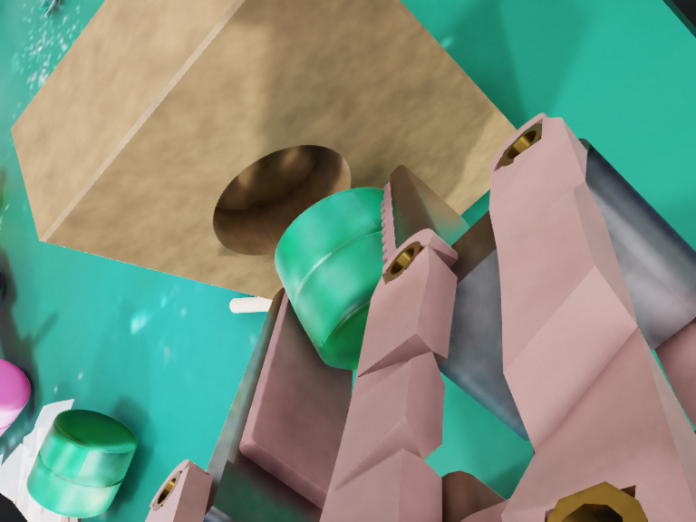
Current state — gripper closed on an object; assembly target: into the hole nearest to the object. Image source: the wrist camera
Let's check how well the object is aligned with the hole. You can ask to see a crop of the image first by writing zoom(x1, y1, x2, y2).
zoom(150, 80, 470, 400)
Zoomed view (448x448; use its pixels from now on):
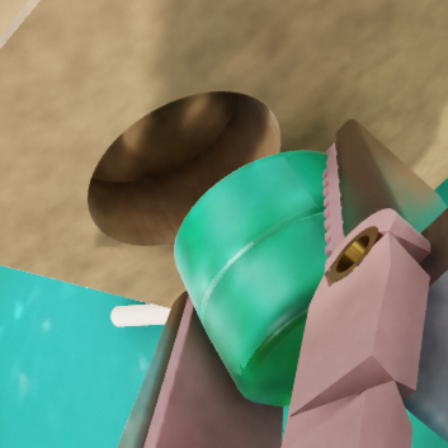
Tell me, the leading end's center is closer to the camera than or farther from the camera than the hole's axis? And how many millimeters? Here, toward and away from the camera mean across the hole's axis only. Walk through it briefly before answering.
Leading end at (262, 218), hole at (187, 174)
Gap along the axis ≈ 10.5 mm
Pushed straight in, it lands at (235, 174)
Its miss has a component of 23.7 px farther from the camera
Scale that way ≈ 3.78 px/mm
Offset = 23.7 / 3.78 = 6.3 mm
So: farther, 6.3 mm
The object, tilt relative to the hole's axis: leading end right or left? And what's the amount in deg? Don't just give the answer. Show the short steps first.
Leading end at (262, 218)
10 mm back along its center line: (289, 265)
If it were straight, that would be at (290, 264)
The difference has a component of 1.1 px left
At about 6.46 px/mm, that's 1.1 / 6.46 = 0.2 mm
Its tail end leans asin(0.2 / 10) = 1° that way, so its leading end points right
So: right, 1 deg
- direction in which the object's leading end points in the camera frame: [-0.43, -0.74, 0.52]
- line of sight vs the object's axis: 56 deg
